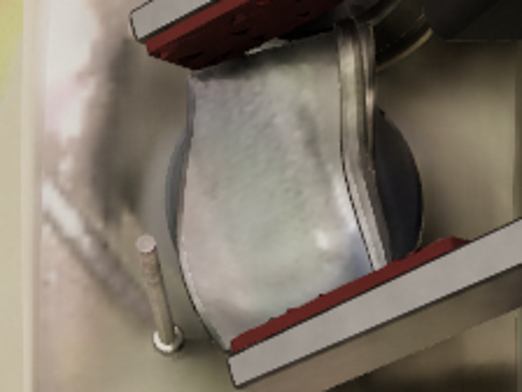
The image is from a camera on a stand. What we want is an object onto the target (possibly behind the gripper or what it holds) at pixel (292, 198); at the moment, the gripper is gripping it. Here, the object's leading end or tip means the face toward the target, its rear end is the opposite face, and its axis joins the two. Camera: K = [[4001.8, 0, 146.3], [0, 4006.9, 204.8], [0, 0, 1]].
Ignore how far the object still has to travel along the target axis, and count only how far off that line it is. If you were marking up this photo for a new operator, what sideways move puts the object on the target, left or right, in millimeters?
Right, 1.8 mm
